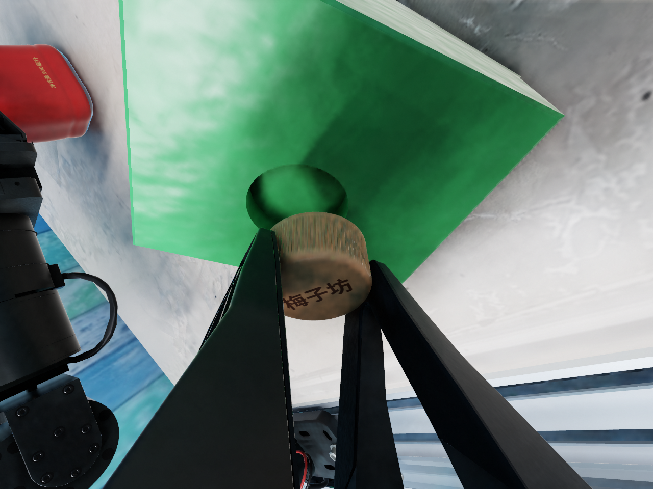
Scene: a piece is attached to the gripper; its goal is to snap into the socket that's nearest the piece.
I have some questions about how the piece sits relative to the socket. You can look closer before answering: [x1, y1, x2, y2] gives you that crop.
[190, 110, 440, 360]
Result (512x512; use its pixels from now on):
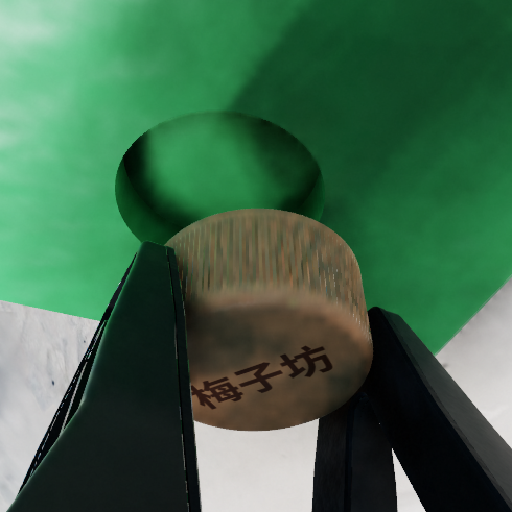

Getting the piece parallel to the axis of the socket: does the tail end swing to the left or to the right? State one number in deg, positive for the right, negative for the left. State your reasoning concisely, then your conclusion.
Leading end at [255, 288]
10 mm back along its center line: [257, 343]
If it were straight, that would be at [256, 344]
The difference has a component of 1.2 px to the right
At about 7.54 px/mm, that's 1.2 / 7.54 = 0.2 mm
Its tail end leans asin(0.2 / 10) = 1° that way, so its leading end points to the left
Final answer: -1

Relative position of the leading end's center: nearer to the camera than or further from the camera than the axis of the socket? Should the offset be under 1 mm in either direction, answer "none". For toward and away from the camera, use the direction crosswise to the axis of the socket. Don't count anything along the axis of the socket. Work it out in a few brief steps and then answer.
Leading end at [255, 288], socket at [221, 200]
Gap along the axis ≈ 15.3 mm
Pushed straight in, it lands at [255, 217]
Its miss has a component of 15.4 px further from the camera
Scale that way ≈ 4.8 px/mm
Offset = 15.4 / 4.8 = 3.2 mm
Final answer: Further

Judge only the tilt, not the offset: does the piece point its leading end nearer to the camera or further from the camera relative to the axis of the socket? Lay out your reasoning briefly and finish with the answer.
Leading end at [255, 288]
10 mm back along its center line: [257, 343]
If it were straight, that would be at [256, 344]
The difference has a component of 1.3 px nearer to the camera
At about 4.55 px/mm, that's 1.3 / 4.55 = 0.3 mm
Its tail end leans asin(0.3 / 10) = 2° that way, so its leading end points further from the camera
Final answer: Further

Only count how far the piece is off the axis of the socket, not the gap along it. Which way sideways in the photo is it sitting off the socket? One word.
right
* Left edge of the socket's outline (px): [115, 197]
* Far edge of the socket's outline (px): [221, 271]
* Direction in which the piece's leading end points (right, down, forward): [-0.05, -0.71, 0.70]
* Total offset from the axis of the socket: 6.3 mm
